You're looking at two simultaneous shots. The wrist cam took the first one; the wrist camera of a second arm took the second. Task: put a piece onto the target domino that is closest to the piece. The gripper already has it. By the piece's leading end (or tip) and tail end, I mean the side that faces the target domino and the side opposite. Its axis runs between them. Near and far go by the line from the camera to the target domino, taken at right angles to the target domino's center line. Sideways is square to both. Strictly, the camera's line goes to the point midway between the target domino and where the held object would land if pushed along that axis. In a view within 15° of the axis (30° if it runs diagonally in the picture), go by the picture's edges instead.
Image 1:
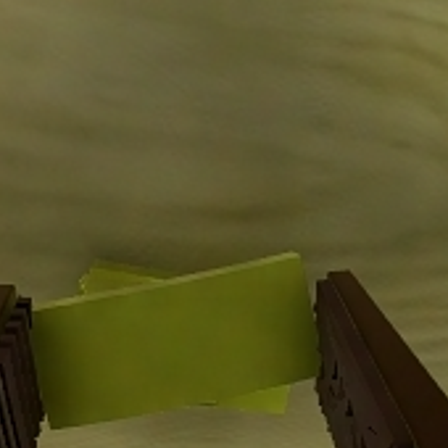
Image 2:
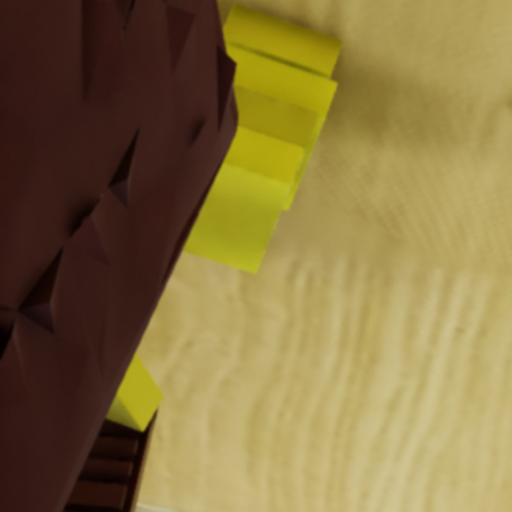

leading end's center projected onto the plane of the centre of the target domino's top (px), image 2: (132, 197)
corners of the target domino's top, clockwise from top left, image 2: (171, 146), (292, 185), (257, 275), (150, 242)
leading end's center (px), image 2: (78, 324)
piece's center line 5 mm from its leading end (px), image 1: (173, 345)
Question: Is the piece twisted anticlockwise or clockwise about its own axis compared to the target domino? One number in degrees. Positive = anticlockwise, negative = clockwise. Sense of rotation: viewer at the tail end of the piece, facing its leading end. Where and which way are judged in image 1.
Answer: +21
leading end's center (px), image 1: (173, 338)
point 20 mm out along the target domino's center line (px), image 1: (185, 406)
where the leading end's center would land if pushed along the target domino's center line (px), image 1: (176, 291)
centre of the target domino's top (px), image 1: (185, 361)
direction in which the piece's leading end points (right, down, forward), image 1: [-0.11, 0.15, 0.98]
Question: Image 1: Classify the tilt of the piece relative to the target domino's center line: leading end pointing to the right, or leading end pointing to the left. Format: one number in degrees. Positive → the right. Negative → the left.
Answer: 0
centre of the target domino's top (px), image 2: (217, 215)
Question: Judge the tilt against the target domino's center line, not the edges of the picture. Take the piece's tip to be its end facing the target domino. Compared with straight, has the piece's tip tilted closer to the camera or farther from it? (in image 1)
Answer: Farther from the camera.
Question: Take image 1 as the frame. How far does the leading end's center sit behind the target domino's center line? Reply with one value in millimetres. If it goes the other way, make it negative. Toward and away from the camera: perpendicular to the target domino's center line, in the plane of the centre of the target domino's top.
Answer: -15.4
